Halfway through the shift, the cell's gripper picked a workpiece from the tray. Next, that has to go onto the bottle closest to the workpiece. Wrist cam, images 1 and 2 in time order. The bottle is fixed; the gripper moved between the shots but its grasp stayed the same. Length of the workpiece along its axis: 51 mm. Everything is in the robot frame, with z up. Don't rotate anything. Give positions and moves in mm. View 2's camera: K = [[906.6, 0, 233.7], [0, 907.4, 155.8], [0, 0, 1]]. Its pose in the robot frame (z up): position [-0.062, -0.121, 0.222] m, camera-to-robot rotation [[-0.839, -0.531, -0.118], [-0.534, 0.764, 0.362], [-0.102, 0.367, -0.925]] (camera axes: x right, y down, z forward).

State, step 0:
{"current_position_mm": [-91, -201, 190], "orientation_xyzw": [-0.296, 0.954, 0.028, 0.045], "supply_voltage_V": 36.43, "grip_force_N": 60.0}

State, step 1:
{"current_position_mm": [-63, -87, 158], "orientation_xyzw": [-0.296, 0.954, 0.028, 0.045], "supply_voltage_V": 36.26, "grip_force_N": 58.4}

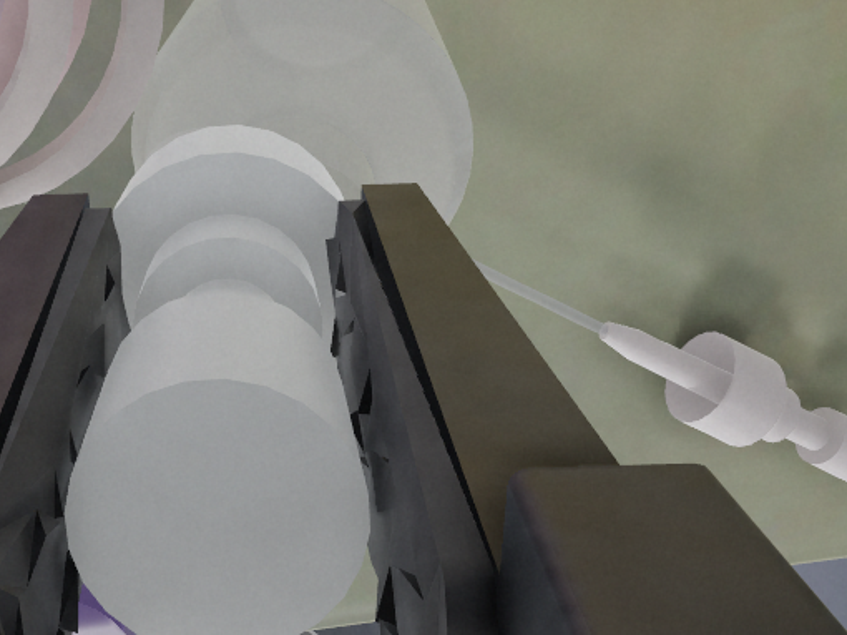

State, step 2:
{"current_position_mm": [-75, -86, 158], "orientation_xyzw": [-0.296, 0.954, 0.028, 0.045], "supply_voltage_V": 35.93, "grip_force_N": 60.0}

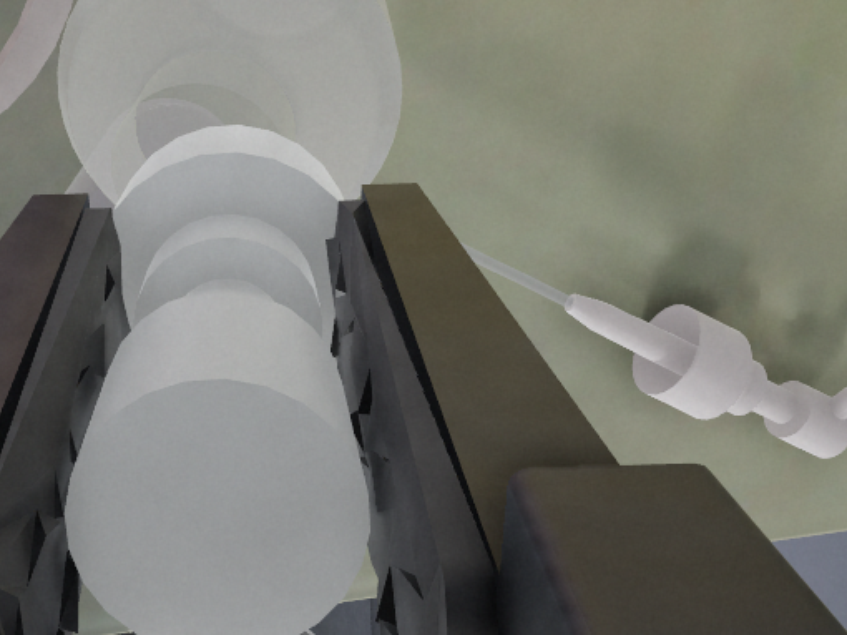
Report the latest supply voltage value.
35.93 V
